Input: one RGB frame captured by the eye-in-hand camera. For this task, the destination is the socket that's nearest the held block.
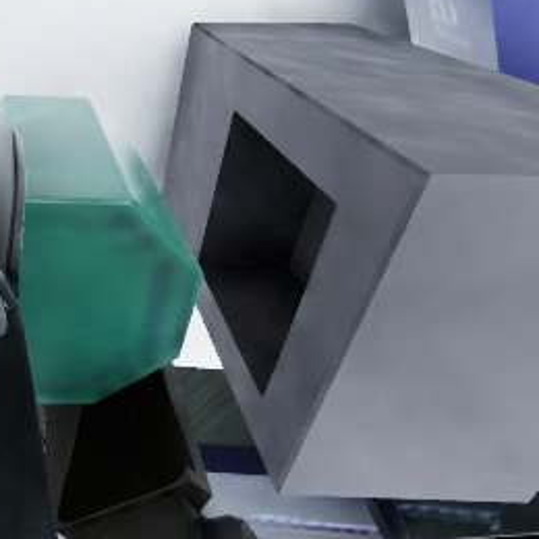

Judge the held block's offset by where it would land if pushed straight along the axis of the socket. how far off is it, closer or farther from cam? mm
closer, 13.7 mm

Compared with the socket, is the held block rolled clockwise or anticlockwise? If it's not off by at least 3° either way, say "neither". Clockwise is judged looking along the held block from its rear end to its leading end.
neither

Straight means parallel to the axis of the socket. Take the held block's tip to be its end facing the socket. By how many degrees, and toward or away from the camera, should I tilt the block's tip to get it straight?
3 degrees, toward the camera.

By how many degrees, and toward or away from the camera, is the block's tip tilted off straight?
3 degrees, away from the camera.

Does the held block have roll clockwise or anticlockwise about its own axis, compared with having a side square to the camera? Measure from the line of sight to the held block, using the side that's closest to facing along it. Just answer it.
Clockwise

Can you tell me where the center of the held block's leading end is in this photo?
[156, 240]

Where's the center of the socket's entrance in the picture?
[247, 242]

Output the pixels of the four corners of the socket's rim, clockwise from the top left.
[234, 108], [337, 204], [262, 399], [197, 263]

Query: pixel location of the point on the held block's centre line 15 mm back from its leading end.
[69, 238]

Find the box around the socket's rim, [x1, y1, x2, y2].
[197, 108, 337, 399]

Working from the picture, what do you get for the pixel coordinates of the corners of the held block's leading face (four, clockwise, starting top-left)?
[139, 144], [208, 267], [178, 365], [124, 223]

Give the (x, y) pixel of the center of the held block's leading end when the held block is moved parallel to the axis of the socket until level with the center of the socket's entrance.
[282, 242]
